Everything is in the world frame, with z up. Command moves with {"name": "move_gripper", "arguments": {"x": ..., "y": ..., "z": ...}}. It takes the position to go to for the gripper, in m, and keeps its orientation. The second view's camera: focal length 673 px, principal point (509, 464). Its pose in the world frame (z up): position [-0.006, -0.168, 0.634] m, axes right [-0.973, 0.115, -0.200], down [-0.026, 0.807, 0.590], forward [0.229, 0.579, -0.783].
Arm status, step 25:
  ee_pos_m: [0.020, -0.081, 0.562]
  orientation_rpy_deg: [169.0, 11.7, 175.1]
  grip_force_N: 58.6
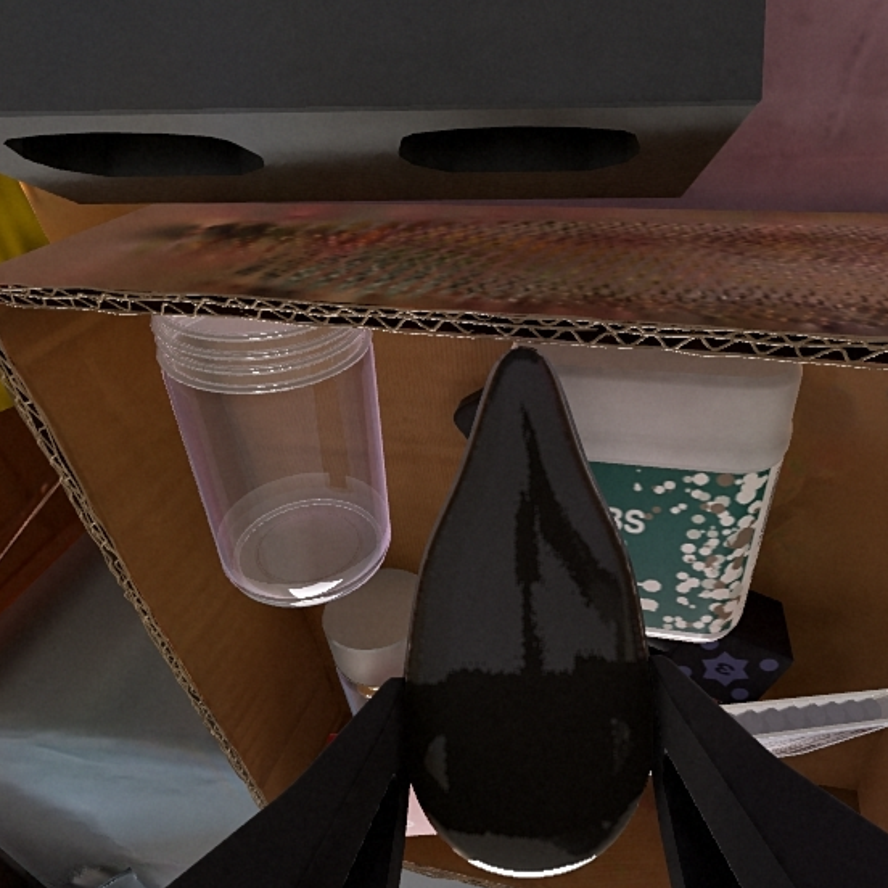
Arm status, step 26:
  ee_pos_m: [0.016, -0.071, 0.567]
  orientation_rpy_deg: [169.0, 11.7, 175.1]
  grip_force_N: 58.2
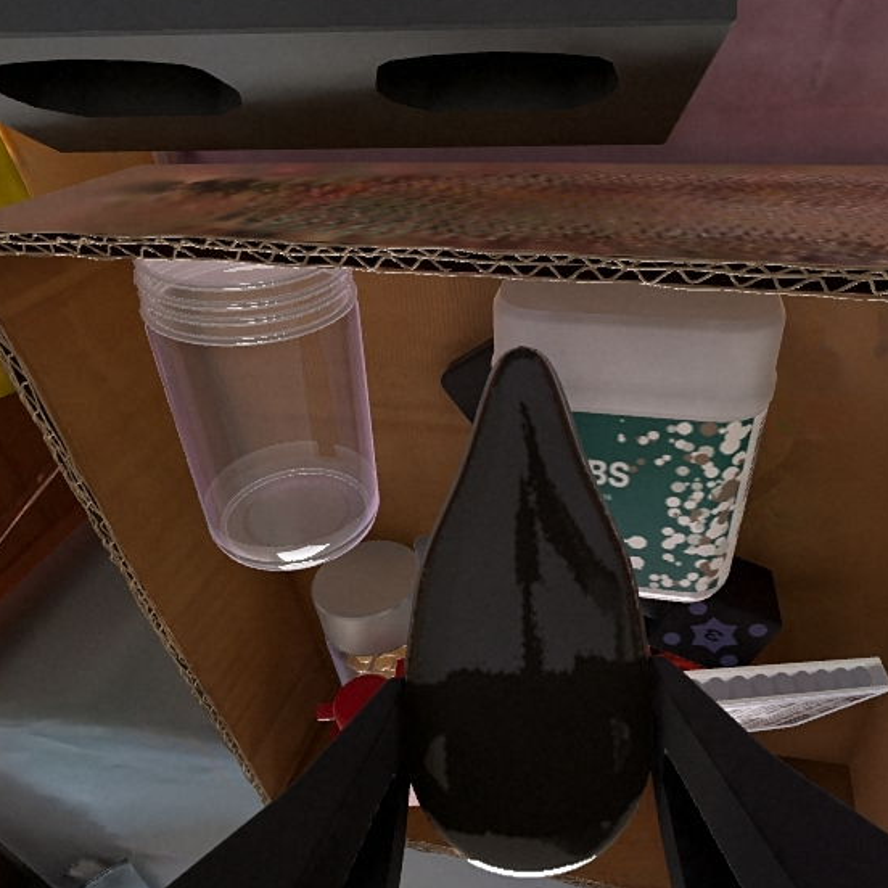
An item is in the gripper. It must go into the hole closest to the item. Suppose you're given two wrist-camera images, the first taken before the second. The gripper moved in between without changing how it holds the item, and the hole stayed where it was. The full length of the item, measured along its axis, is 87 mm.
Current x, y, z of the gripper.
[0.016, -0.071, 0.567]

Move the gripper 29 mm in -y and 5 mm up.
{"name": "move_gripper", "arguments": {"x": 0.016, "y": -0.100, "z": 0.572}}
